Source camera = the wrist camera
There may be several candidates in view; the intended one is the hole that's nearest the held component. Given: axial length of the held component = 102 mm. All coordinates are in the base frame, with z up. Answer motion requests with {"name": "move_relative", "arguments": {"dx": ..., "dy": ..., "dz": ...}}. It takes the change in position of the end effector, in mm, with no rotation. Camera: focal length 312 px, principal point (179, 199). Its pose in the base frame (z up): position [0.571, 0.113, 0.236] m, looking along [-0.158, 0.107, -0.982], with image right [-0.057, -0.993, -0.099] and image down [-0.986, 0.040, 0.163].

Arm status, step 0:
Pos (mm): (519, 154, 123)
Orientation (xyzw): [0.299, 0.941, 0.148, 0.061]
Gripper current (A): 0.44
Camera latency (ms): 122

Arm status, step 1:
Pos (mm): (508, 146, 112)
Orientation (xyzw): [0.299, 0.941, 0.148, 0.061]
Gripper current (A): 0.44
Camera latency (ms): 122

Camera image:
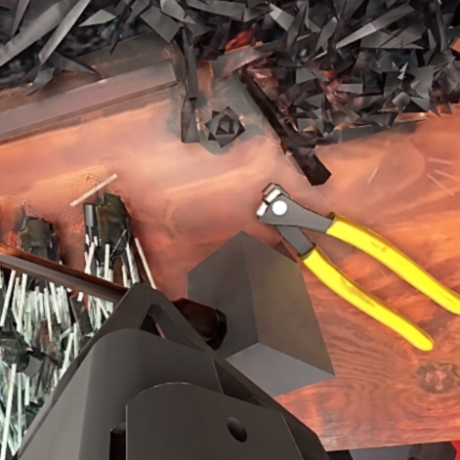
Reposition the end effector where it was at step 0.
{"name": "move_relative", "arguments": {"dx": 11, "dy": 8, "dz": 11}}
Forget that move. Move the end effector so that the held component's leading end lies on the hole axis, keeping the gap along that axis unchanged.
{"name": "move_relative", "arguments": {"dx": -1, "dy": 0, "dz": 1}}
